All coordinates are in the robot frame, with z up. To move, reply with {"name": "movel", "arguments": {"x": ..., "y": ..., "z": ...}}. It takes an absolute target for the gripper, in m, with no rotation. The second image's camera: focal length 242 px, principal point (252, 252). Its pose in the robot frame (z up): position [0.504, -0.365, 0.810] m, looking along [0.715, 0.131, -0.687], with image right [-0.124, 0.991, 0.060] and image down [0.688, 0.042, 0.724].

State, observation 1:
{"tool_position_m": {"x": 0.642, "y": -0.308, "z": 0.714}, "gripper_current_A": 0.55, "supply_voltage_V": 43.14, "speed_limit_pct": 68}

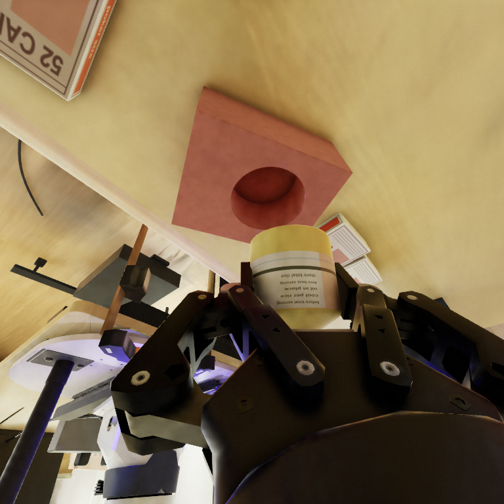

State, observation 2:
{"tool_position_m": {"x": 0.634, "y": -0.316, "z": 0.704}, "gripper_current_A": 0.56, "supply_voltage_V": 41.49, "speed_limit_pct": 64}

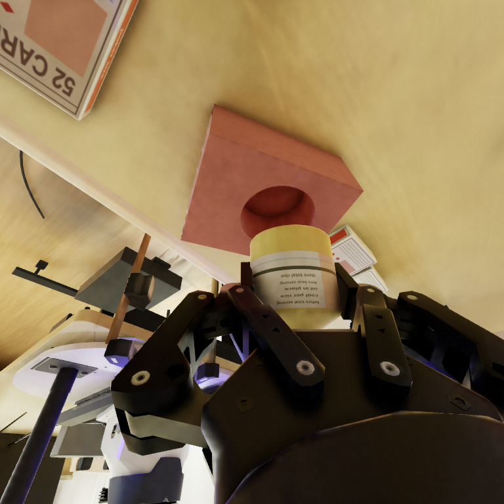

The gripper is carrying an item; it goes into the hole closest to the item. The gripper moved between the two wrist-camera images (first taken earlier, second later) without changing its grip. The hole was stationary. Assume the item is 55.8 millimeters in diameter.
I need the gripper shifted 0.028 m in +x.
{"name": "movel", "arguments": {"x": 0.662, "y": -0.316, "z": 0.704}}
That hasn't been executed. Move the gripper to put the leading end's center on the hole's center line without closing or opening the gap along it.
{"name": "movel", "arguments": {"x": 0.634, "y": -0.320, "z": 0.704}}
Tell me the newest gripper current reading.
0.56 A
